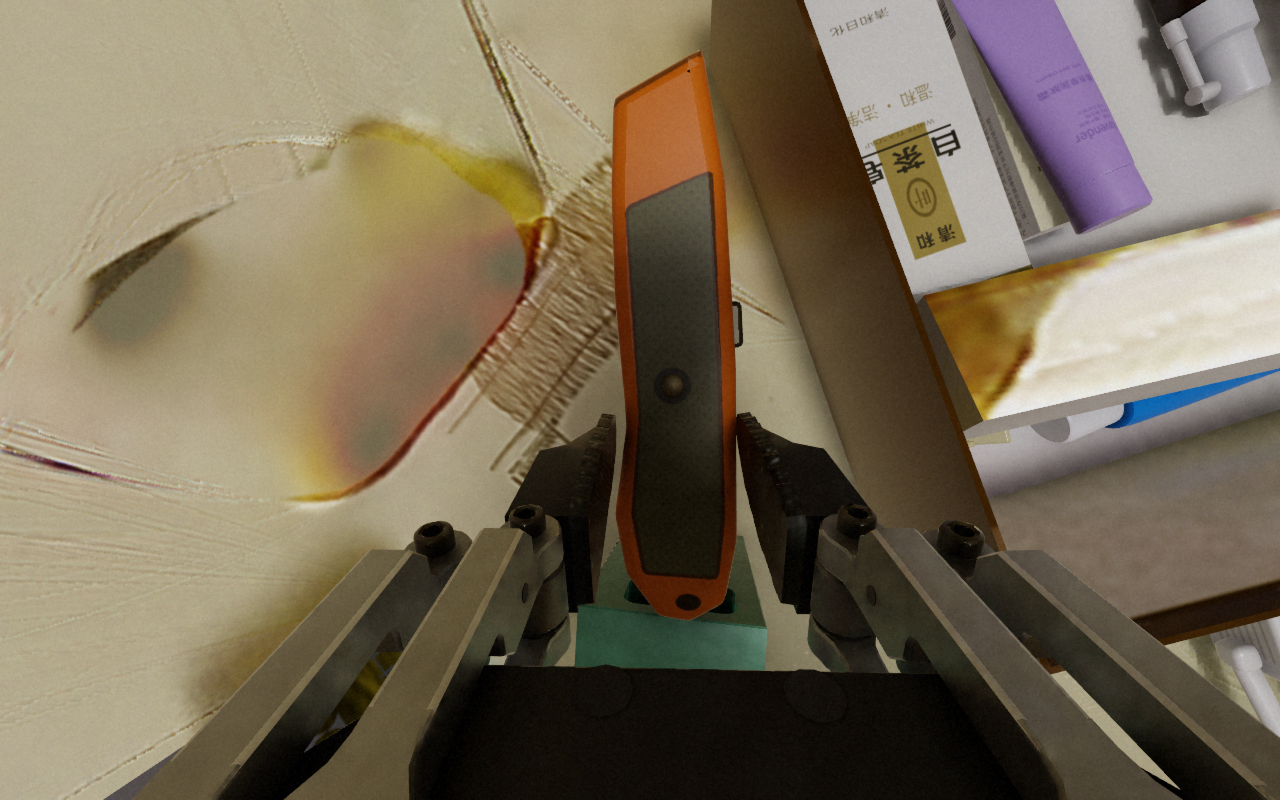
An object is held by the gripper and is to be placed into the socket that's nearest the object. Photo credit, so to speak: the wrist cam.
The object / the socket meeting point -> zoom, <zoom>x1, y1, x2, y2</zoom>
<zoom>460, 200, 1060, 800</zoom>
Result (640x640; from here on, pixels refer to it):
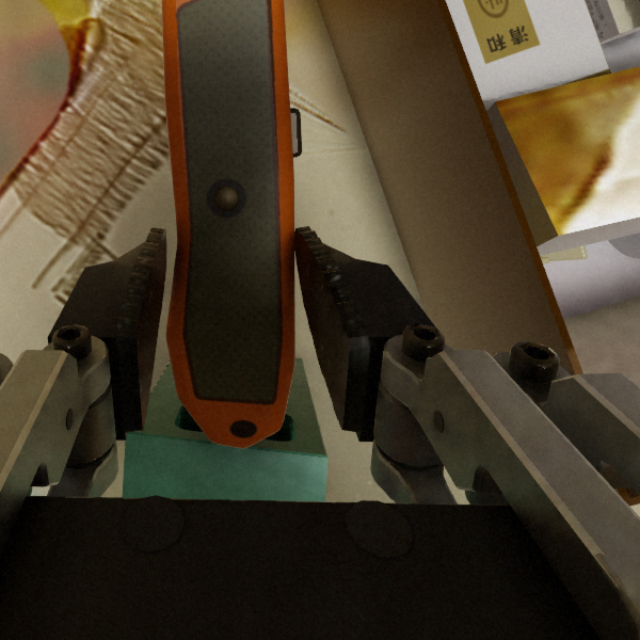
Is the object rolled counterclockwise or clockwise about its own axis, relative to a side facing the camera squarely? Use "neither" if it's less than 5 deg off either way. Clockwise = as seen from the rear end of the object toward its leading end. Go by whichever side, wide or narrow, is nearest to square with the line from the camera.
neither
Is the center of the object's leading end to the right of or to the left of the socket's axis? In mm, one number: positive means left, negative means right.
-0.7
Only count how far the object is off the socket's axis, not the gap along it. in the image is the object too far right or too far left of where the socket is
too far right
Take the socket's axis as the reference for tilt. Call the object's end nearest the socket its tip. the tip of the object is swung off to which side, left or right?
right
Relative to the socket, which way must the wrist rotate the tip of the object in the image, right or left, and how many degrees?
Left, 5 degrees
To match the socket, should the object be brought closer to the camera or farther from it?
Farther
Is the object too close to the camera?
Yes.
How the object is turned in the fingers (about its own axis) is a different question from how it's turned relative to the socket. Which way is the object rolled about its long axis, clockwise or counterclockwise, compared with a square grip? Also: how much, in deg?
clockwise, 4 deg
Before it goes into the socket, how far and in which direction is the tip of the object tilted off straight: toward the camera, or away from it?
11° away from the camera
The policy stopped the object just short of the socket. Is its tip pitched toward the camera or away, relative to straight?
Its tip is pitched away from the camera.
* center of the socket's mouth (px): (235, 420)
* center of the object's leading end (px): (236, 435)
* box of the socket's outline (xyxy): [175, 403, 295, 441]
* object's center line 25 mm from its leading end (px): (233, 353)
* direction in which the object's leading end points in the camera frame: [0.05, 0.98, 0.20]
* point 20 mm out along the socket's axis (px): (239, 359)
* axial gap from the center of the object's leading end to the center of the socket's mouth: 4.0 mm
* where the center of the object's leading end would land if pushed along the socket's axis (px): (235, 449)
